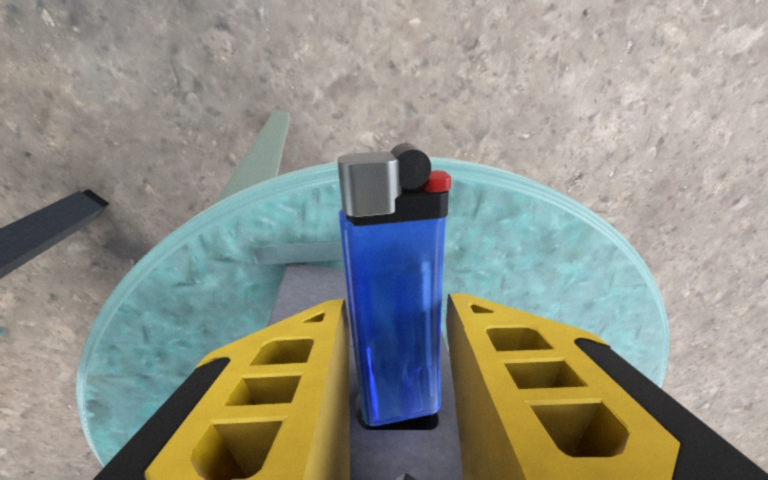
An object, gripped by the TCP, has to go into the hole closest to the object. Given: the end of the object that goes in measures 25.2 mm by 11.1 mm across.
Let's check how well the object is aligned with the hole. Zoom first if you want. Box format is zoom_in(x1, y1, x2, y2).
zoom_in(240, 120, 600, 480)
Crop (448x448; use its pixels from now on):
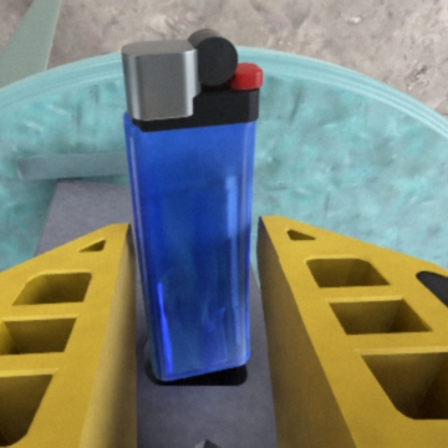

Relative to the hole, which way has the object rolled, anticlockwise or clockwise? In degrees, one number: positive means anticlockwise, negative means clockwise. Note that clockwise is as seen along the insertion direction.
3.5

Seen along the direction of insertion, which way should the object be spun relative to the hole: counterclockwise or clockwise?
It should be spun clockwise.

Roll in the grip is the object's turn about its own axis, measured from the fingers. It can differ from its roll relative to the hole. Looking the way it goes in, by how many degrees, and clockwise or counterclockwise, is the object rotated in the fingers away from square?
It's rotated 7.9° counterclockwise away from square.

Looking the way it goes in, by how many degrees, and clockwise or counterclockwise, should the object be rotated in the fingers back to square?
It should be rotated 7.9° clockwise back to square.

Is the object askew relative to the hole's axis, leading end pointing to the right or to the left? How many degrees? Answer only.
12.0° right

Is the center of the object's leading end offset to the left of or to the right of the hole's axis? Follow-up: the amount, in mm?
0.6 mm right

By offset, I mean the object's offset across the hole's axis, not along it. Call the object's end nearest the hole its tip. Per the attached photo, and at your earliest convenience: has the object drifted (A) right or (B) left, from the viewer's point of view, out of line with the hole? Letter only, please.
A

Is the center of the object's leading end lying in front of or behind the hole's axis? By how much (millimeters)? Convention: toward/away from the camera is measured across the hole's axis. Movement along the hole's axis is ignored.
1.8 mm in front

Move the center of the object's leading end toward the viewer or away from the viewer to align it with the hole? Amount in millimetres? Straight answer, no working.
1.8 mm away

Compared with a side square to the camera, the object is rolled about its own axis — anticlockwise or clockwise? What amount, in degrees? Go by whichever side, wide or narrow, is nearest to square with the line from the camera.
9.5° anticlockwise

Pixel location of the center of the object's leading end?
(200, 356)

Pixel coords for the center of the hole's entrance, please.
(195, 362)

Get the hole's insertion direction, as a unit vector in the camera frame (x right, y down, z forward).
[-0.17, 0.88, 0.44]

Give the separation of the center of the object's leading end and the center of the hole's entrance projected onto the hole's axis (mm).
5.0

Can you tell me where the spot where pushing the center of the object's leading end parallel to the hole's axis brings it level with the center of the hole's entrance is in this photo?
(196, 369)
